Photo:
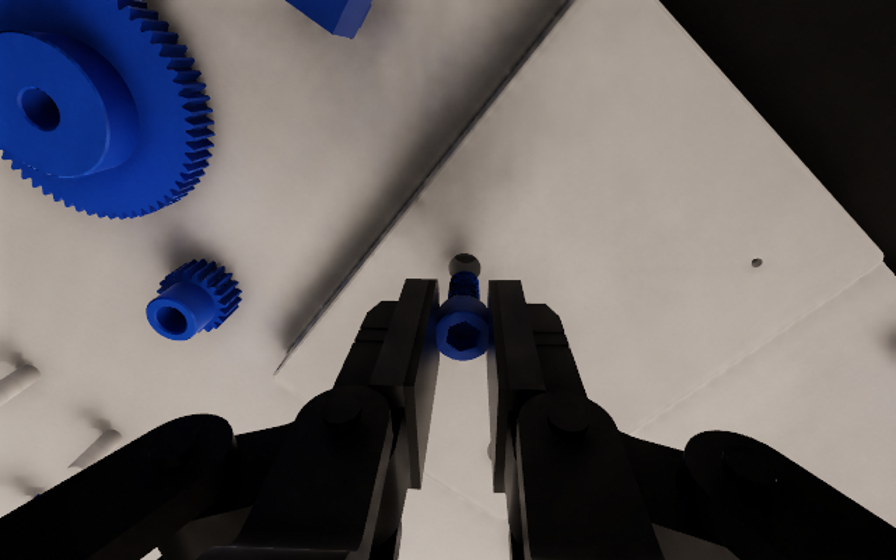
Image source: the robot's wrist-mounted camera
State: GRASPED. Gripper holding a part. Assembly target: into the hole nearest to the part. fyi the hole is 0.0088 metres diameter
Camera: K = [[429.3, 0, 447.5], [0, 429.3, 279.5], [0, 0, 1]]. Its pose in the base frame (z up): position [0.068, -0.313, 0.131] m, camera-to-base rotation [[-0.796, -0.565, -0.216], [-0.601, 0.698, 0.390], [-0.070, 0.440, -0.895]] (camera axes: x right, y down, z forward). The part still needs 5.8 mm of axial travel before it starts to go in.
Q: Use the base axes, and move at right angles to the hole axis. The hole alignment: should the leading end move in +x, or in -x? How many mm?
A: 1 mm +x

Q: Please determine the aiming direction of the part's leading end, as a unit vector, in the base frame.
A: [-0.01, 0.05, -1.00]

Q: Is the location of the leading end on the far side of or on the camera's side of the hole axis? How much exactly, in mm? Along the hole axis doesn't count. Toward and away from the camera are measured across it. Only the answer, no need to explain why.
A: 2 mm to the far side

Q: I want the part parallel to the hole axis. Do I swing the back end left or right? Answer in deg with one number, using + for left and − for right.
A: 1

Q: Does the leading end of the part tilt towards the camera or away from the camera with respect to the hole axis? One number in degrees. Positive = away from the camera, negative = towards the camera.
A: 3

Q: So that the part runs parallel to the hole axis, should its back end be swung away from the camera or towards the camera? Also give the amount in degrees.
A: 3° away

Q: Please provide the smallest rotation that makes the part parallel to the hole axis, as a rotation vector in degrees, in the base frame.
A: [-3, -1, 0]
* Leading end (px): [464, 283]
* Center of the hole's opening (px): [464, 268]
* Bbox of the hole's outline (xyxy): [448, 253, 480, 282]
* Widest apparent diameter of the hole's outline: 31 px
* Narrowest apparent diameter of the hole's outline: 29 px
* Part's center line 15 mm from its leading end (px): [463, 309]
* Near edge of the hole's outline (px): [465, 253]
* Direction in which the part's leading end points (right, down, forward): [0.05, -0.40, 0.92]
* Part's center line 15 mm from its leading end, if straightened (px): [462, 311]
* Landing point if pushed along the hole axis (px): [465, 274]
